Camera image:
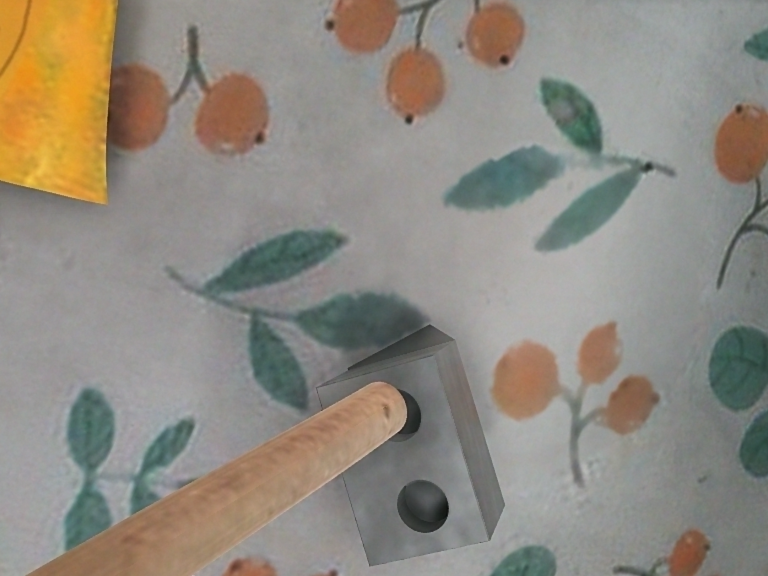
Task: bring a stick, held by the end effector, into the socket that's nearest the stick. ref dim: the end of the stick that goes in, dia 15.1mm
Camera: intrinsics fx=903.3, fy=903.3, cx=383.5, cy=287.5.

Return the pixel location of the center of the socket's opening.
(395, 415)

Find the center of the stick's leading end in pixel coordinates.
(383, 407)

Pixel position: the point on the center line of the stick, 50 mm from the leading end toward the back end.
(283, 472)

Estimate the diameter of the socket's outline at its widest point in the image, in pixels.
54 px

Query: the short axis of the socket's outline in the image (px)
50 px

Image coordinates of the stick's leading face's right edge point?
(408, 410)

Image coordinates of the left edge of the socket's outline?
(369, 414)

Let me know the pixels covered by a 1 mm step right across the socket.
3.3

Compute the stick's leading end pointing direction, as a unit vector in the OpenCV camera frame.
[0.44, -0.17, 0.88]

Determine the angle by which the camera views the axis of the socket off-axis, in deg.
19°

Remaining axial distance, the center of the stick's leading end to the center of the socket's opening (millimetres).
17.8 mm

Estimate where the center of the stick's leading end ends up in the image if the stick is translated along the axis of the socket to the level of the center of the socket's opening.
(399, 395)

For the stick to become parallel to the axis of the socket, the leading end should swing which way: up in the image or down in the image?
down

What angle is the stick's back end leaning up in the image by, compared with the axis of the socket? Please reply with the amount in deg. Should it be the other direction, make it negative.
-6

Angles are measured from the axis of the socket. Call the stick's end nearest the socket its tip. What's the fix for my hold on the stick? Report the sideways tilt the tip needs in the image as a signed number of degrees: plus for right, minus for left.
-12°

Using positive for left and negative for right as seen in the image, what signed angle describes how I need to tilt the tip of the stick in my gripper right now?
12°

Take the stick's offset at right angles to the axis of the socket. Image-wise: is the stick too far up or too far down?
Too far up

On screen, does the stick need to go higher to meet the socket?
No
